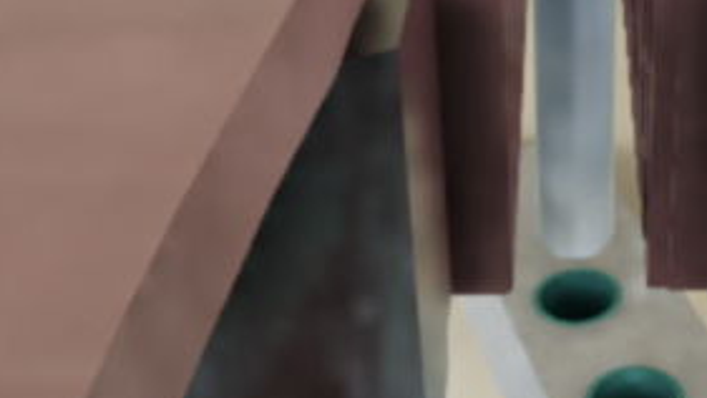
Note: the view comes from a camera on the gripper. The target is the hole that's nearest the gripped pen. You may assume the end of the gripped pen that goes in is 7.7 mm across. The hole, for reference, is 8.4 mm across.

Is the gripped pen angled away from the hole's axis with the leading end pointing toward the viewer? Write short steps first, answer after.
Leading end at [575, 239]
20 mm back along its center line: [574, 80]
If it were straight, that would be at [561, 71]
The difference has a component of 8.4 px toward the viewer
At about 5.14 px/mm, that's 8.4 / 5.14 = 1.6 mm
Its rear end leans asin(1.6 / 20) = 5° that way, so its leading end points away from the viewer
So: no
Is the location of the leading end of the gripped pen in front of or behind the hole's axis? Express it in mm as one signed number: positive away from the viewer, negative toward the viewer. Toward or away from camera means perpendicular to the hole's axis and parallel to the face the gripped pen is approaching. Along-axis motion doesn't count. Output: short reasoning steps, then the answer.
Leading end at [575, 239], hole at [577, 296]
Gap along the axis ≈ 10.1 mm
Pushed straight in, it lands at [581, 314]
Its miss has a component of 18.7 px toward the viewer
Scale that way ≈ 5.9 px/mm
Offset = 18.7 / 5.9 = 3.2 mm
So: -3.2
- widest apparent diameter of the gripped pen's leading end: 74 px
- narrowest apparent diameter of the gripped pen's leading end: 49 px
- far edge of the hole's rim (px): [575, 272]
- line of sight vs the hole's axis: 51°
